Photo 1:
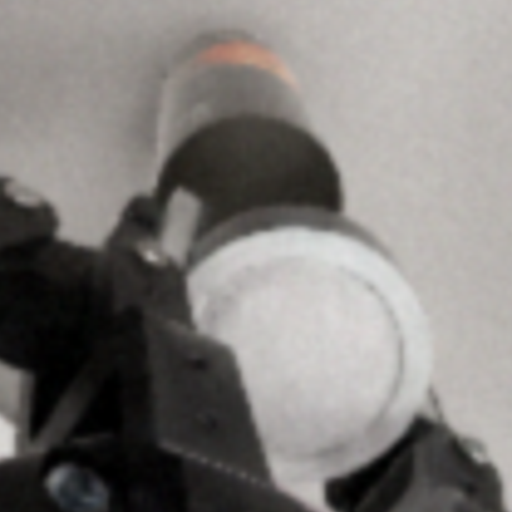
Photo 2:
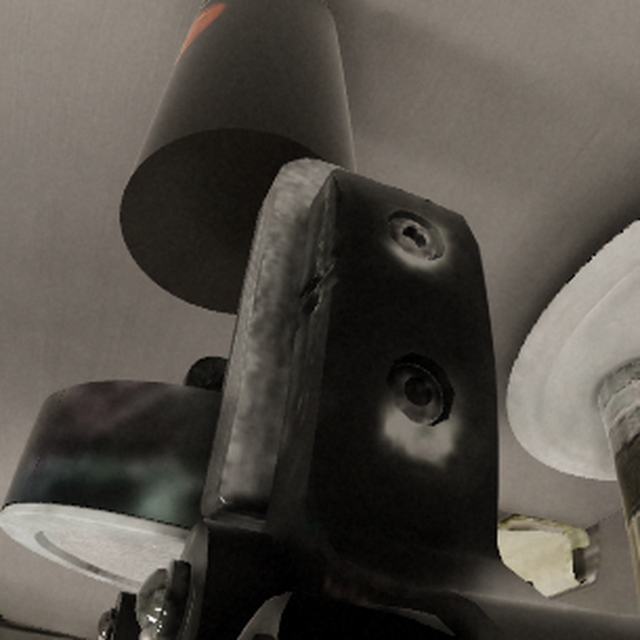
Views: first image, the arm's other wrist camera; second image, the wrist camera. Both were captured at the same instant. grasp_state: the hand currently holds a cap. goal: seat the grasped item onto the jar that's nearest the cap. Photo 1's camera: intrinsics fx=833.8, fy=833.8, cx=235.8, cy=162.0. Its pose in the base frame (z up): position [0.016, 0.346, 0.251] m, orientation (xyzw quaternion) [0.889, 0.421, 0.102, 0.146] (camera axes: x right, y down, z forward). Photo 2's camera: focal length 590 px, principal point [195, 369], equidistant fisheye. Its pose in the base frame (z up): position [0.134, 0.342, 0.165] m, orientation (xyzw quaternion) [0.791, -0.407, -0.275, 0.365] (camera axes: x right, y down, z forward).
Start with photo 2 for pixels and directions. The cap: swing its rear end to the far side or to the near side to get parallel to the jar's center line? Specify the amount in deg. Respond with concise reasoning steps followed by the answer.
If it were straight, the cap would be seen about 64° from end-on
It's seen about 71° from end-on
Its rear end leans 71 - 64 = 7° to the far side, so its leading end points to the near side
=> 7 degrees to the near side
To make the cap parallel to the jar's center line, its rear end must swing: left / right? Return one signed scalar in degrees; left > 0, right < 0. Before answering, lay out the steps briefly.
Leading end at [208, 473]
10 mm back along its center line: [186, 557]
If it were straight, that would be at [195, 557]
The difference has a component of 8.8 px left
At about 9.39 px/mm, that's 8.8 / 9.39 = 0.9 mm
Its rear end leans asin(0.9 / 10) = 5° that way, so its leading end points right
=> -5
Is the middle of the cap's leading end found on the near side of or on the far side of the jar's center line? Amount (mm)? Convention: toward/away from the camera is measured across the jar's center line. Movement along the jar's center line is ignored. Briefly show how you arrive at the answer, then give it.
Photo 2: leading end at [208, 473], jar at [239, 234]
Photo 1: leading end at [288, 326], jar at [248, 206]
Let g be the gap along the axis, d the offset away from photo 2's camera, and s the offset to the right in photo 2
s ≈ 0.2 mm
In photo 2 it looks 26.7 mm out along the axis: 0.65 g + 0.76 d = 26.7
In photo 1 it looks 19.9 mm out along the axis: 0.4 g - 0.49 d + 0.77 s = 19.9
Solving: g = 45.1 mm, d = -3.5 mm
=> 3.5 mm to the near side
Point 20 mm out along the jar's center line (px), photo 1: [256, 249]
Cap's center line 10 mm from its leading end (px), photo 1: [292, 354]
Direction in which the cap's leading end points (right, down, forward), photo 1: [0.01, -0.22, 0.97]
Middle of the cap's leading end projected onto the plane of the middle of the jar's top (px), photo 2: [243, 218]
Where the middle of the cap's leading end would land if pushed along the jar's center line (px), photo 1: [263, 213]
